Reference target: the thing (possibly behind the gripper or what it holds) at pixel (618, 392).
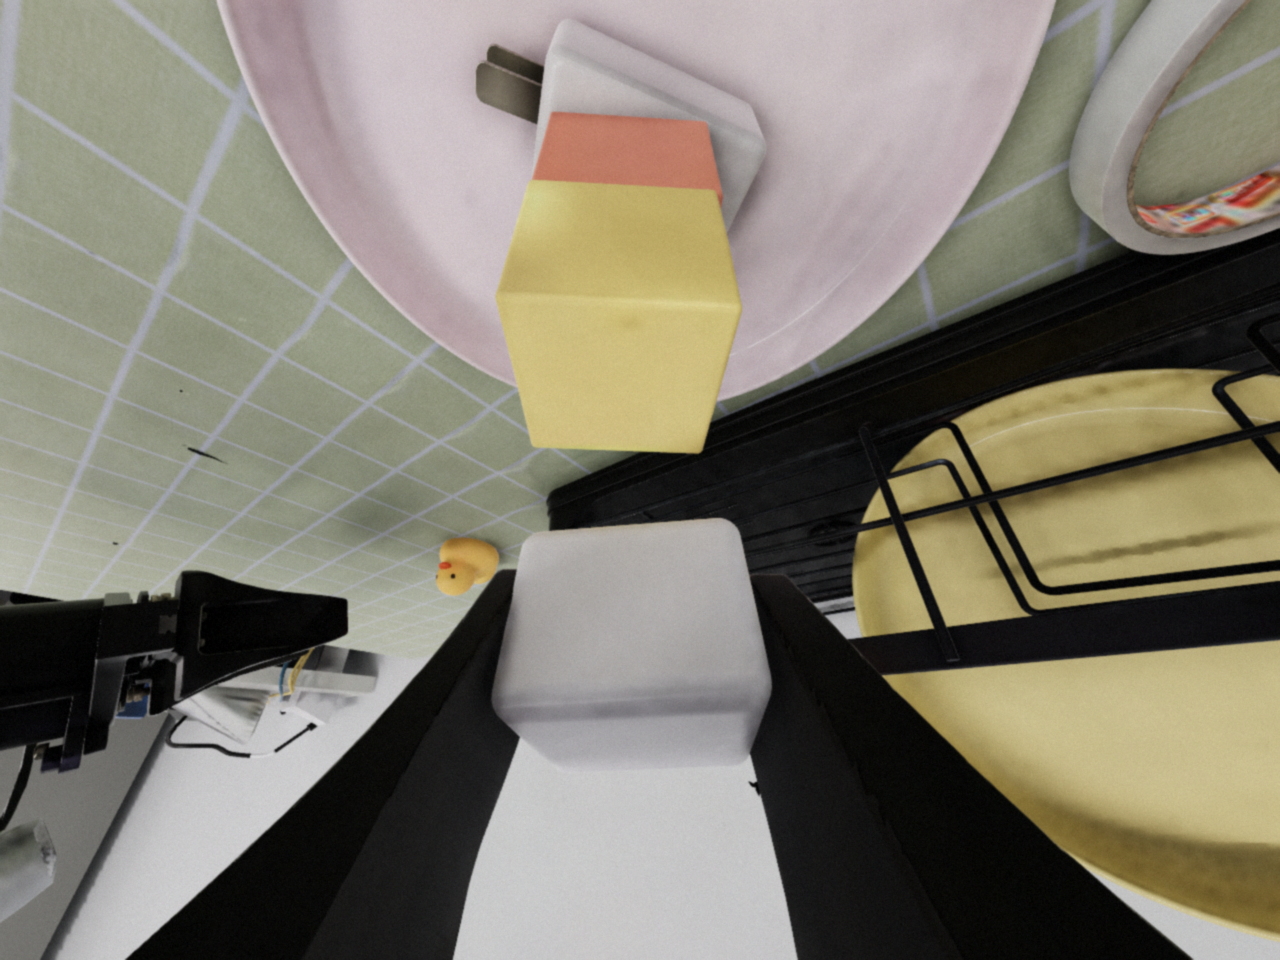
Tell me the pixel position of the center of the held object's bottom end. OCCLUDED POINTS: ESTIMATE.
(638, 576)

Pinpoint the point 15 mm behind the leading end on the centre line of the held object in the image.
(640, 660)

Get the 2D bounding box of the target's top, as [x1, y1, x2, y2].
[490, 295, 745, 456]

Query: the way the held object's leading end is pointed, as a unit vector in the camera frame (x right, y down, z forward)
[-0.02, -0.72, 0.69]

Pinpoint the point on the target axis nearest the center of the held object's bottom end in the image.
(614, 518)

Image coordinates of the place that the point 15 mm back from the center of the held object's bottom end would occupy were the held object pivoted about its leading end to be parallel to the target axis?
(638, 665)

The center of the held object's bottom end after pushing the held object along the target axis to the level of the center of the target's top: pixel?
(638, 468)

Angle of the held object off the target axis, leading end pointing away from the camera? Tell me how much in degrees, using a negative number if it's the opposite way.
11

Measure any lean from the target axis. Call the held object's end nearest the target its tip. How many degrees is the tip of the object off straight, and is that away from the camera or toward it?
11°, away from the camera

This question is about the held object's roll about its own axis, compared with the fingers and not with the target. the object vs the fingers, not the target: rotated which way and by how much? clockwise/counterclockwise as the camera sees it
counterclockwise, 8°

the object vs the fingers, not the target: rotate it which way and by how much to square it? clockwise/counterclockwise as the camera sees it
clockwise, 8°

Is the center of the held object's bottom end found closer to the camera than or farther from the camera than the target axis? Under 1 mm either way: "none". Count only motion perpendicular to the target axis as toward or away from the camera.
farther

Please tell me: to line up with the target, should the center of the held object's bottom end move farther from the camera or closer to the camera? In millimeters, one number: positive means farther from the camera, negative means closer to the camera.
-22.1

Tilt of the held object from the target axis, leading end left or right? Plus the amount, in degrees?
0°

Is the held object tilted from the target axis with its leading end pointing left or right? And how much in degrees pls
0°

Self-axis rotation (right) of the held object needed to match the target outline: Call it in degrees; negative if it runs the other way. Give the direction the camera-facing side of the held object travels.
9

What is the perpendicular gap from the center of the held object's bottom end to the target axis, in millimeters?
22.4

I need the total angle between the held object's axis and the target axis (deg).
11
